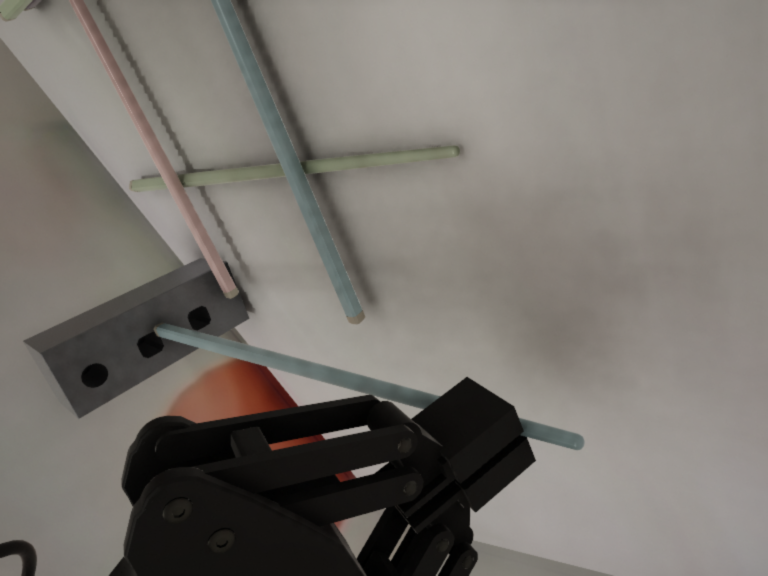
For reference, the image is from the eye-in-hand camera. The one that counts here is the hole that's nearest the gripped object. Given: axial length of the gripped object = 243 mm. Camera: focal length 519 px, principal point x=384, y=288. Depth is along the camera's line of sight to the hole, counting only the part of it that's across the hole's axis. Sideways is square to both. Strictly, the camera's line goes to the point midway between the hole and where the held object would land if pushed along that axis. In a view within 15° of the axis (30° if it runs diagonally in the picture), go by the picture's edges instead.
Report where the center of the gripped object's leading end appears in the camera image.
x=160, y=329
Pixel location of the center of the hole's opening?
x=150, y=344
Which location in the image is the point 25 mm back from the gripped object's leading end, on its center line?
x=178, y=334
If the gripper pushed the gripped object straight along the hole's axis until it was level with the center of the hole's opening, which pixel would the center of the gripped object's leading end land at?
x=159, y=329
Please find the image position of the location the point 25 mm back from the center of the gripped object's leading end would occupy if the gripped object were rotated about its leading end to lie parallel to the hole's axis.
x=180, y=336
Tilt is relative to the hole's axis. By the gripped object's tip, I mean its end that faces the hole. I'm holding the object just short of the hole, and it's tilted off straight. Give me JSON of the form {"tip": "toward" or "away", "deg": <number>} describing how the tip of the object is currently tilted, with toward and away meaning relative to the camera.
{"tip": "away", "deg": 4}
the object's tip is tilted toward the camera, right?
no
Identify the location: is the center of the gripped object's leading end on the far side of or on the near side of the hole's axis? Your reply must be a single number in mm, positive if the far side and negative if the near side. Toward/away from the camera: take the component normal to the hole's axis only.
0.5
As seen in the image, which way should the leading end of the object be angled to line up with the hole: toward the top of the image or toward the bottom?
top
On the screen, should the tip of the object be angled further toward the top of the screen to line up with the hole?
Yes
